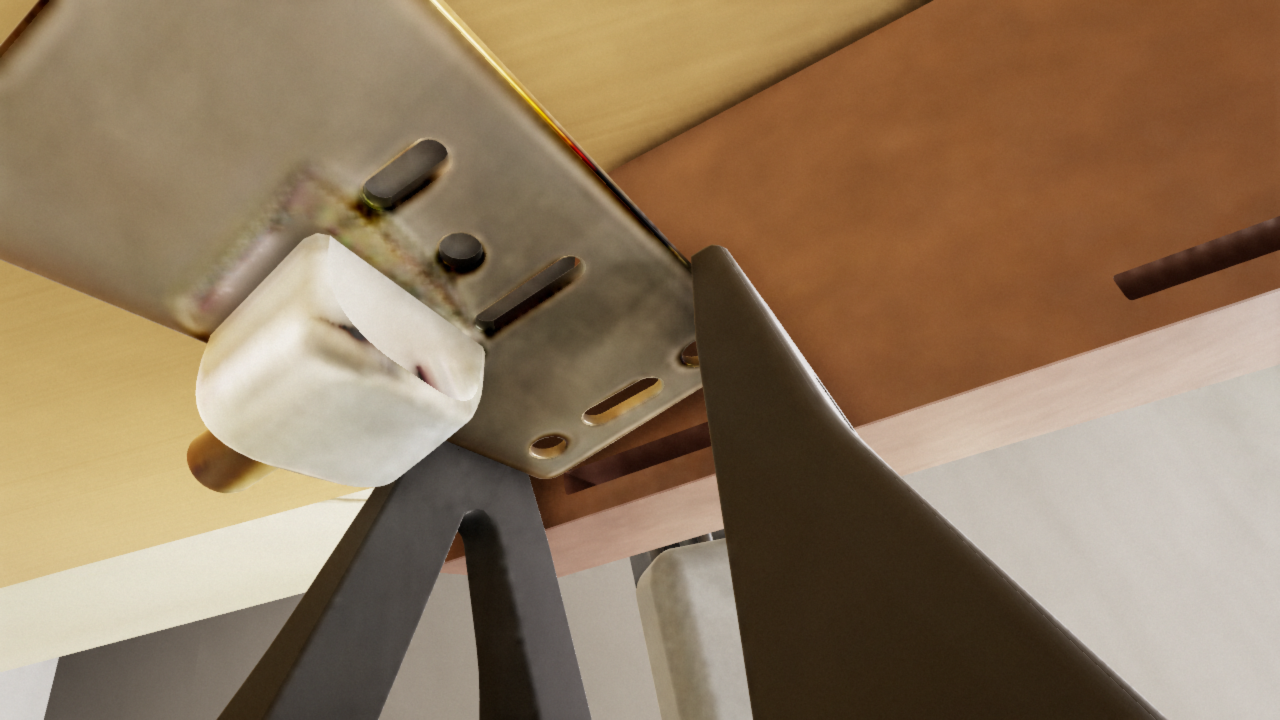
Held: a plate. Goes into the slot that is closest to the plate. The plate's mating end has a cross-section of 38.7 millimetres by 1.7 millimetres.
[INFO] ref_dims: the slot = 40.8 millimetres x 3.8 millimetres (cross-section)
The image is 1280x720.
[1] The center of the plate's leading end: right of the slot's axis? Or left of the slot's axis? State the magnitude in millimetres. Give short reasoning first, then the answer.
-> Leading end at (646, 419), slot at (678, 444)
Gap along the axis ≈ 8.2 mm
Pushed straight in, it lands at (669, 434)
Its miss has a component of 8.8 px left
Scale that way ≈ 6.12 px/mm
Offset = 8.8 / 6.12 = 1.4 mm
=> left, 1.4 mm
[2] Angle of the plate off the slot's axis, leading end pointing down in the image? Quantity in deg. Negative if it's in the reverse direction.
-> 6
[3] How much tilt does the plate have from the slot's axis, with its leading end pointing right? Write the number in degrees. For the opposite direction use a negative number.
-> 8
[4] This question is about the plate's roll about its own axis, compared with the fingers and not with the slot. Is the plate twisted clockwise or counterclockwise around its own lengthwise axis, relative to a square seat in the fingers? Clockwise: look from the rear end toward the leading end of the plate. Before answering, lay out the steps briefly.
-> Across its leading end, its midline runs from (550, 476) to (756, 353)
Square in the fingers, that would run from (549, 466) to (761, 364)
So it's rolled about 6° counterclockwise
=> counterclockwise
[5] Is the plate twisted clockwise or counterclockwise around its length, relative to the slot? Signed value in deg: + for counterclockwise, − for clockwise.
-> 8
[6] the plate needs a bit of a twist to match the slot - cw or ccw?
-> cw
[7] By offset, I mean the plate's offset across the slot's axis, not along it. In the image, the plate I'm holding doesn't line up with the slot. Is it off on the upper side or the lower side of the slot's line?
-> upper
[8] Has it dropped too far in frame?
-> No
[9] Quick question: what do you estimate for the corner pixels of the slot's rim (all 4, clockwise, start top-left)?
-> (562, 473), (804, 386), (813, 410), (565, 496)
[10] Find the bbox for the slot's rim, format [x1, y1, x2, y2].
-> [562, 386, 813, 496]
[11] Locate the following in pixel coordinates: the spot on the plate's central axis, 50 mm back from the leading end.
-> (308, 196)
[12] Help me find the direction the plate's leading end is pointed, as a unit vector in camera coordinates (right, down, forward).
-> [0.55, 0.43, 0.72]
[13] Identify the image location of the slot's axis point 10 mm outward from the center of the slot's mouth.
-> (650, 426)
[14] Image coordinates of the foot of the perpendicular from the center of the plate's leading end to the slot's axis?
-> (656, 430)
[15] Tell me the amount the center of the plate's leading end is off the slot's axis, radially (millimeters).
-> 2.3 mm
